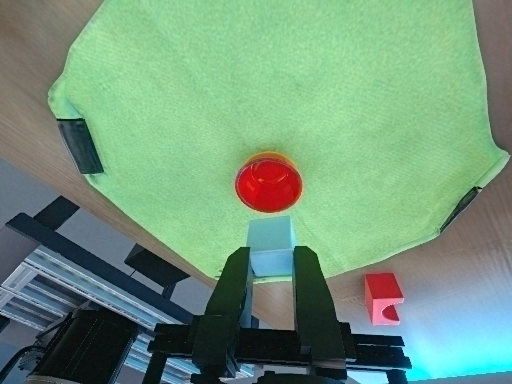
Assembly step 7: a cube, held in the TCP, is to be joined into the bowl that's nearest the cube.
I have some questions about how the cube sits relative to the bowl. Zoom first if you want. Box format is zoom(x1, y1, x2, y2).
zoom(160, 130, 350, 320)
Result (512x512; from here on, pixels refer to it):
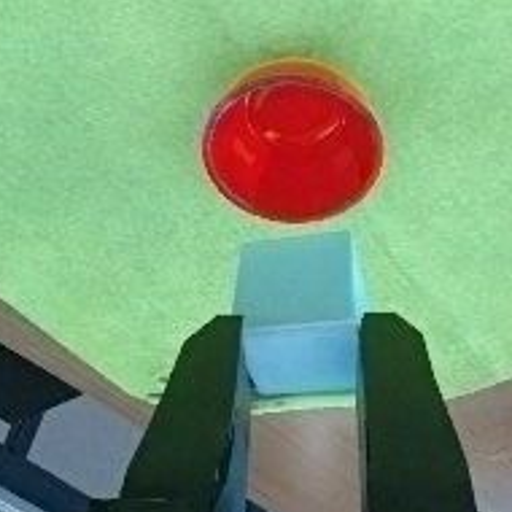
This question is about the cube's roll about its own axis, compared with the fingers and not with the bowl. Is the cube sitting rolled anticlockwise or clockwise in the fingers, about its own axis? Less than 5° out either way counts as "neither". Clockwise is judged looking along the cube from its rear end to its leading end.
Anticlockwise
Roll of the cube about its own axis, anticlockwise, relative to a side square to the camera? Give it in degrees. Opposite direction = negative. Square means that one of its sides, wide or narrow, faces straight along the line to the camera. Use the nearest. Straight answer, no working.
13.2
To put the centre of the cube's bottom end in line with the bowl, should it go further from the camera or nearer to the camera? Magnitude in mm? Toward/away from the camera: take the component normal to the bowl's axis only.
Nearer, 8 mm
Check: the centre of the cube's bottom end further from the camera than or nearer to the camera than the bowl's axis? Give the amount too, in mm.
Further, 8 mm
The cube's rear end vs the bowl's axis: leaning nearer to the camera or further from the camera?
Further
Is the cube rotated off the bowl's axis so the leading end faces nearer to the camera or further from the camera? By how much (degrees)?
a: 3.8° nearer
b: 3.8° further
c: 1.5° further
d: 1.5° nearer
a
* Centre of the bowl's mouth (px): (291, 156)
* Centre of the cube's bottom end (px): (305, 269)
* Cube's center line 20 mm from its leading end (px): (303, 346)
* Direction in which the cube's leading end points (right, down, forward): [0.08, -0.65, 0.75]
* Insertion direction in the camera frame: [0.10, -0.60, 0.79]
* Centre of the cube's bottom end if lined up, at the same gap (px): (283, 242)
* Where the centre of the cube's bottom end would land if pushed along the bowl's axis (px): (309, 182)
